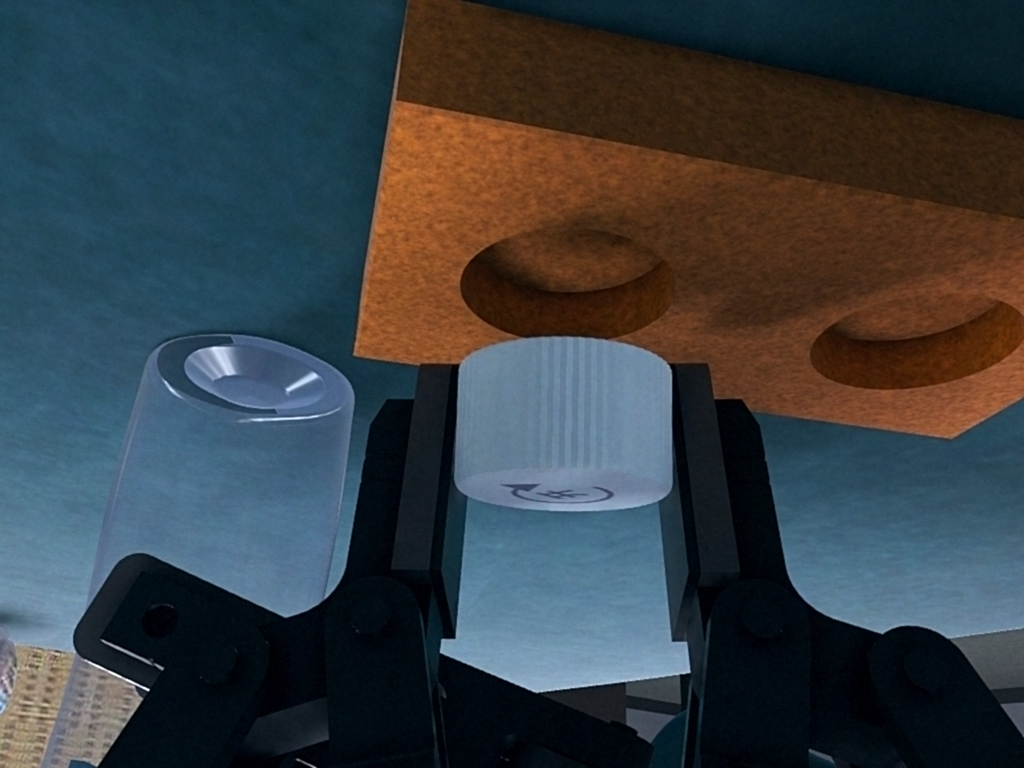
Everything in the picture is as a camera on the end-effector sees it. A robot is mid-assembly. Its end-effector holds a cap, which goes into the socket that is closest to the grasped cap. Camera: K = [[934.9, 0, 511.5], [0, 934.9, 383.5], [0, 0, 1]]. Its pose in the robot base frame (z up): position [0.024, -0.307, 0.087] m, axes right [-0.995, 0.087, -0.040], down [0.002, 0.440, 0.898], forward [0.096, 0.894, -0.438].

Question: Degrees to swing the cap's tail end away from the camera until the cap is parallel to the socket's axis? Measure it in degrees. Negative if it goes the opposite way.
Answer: -8.4

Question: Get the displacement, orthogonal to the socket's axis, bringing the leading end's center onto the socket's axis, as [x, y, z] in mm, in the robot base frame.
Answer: [0.1, 8.8, 0.0]

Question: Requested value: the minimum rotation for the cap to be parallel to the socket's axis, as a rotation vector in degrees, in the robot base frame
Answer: [8, 0, 0]

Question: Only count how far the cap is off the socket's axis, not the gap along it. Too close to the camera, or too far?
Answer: Too close.

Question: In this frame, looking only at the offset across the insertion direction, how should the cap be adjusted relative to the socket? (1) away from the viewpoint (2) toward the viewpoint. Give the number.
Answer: 1

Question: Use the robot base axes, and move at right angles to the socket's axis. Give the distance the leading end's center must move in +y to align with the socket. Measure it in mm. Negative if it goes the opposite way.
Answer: 8.8
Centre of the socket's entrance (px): (567, 291)
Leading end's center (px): (564, 372)
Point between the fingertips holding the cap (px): (562, 427)
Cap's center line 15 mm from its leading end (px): (562, 470)
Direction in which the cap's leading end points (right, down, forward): [0.04, -0.95, 0.30]

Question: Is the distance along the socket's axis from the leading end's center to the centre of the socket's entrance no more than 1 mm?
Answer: No
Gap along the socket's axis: 19.7 mm
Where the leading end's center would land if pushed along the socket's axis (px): (566, 262)
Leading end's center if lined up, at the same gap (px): (566, 397)
